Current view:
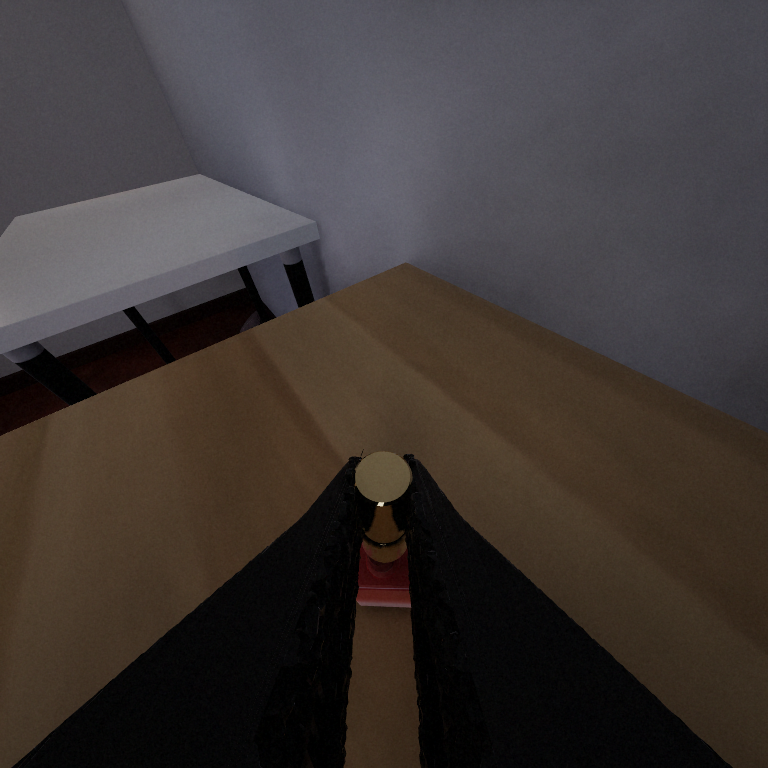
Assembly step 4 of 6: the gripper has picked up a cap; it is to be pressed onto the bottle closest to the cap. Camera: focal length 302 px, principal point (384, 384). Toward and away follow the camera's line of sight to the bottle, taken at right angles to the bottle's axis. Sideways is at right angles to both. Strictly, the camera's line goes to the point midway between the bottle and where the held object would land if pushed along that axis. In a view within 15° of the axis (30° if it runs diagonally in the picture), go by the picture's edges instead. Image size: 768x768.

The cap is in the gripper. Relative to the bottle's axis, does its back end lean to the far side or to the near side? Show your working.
Lower end at (385, 535)
30 mm back along its center line: (383, 498)
If it were straight, that would be at (374, 498)
The difference has a component of 3.4 px to the near side
At about 3.37 px/mm, that's 3.4 / 3.37 = 1.0 mm
Its back end leans asin(1.0 / 30) = 2° that way, so its lower end points to the far side
So: near side
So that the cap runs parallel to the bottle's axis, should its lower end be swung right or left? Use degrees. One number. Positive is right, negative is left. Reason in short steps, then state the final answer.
Lower end at (385, 535)
30 mm back along its center line: (383, 498)
If it were straight, that would be at (374, 498)
The difference has a component of 9.0 px right
At about 3.55 px/mm, that's 9.0 / 3.55 = 2.5 mm
Its back end leans asin(2.5 / 30) = 5° that way, so its lower end points left
So: 5
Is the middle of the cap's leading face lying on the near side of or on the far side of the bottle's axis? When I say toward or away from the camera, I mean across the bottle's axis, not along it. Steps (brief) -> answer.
Lower end at (385, 535), bottle at (380, 551)
Gap along the axis ≈ 18.7 mm
Pushed straight on, it lands at (390, 551)
Its miss has a component of 4.1 px to the near side
Scale that way ≈ 2.7 px/mm
Offset = 4.1 / 2.7 = 1.5 mm
So: near side
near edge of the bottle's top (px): (384, 565)
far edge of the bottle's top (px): (375, 538)
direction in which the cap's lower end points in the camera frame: [0.02, 0.70, 0.71]
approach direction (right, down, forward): [0.11, 0.70, 0.71]
